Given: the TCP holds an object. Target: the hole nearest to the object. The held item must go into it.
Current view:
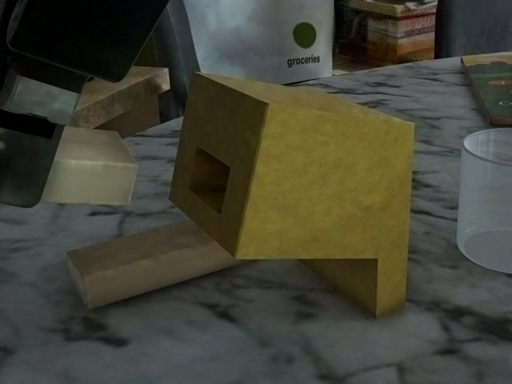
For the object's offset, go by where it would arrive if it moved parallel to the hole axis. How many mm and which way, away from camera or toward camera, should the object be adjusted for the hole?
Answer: 10 mm toward the camera.

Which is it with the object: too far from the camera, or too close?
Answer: Too far from the camera, 10 mm.

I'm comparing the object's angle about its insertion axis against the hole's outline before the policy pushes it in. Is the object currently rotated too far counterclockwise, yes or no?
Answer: No.

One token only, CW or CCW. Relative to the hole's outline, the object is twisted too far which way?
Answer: CW

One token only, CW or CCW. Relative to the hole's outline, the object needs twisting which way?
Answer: CCW

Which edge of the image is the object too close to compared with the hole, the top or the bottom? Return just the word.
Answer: top

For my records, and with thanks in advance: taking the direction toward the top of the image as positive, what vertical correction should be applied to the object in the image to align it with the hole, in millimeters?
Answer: -2 mm

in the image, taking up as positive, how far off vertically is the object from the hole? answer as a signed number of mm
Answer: +2 mm
